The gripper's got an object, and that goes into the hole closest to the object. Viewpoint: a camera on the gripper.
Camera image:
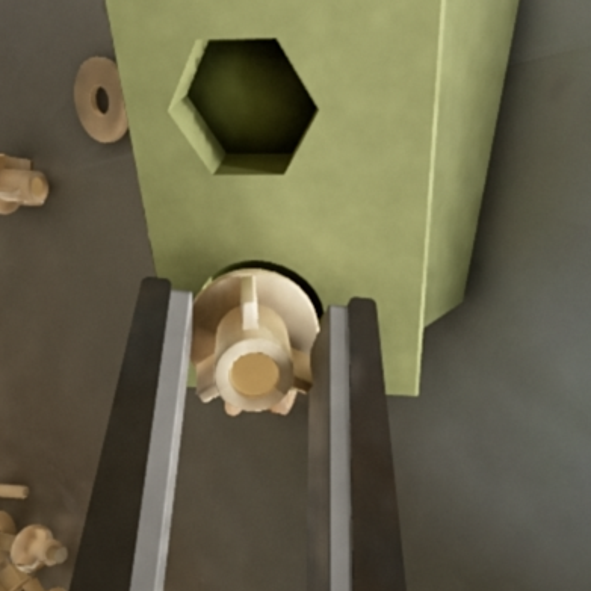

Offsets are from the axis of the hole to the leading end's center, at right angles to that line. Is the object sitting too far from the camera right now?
No
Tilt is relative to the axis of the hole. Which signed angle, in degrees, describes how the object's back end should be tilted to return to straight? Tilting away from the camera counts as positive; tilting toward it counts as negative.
+15°
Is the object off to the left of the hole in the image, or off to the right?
It's off to the left.
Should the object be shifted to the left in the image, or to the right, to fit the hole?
It should be shifted to the right.
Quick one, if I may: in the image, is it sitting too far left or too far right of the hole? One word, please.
left
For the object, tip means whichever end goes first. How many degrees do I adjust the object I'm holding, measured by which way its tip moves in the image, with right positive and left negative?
8°
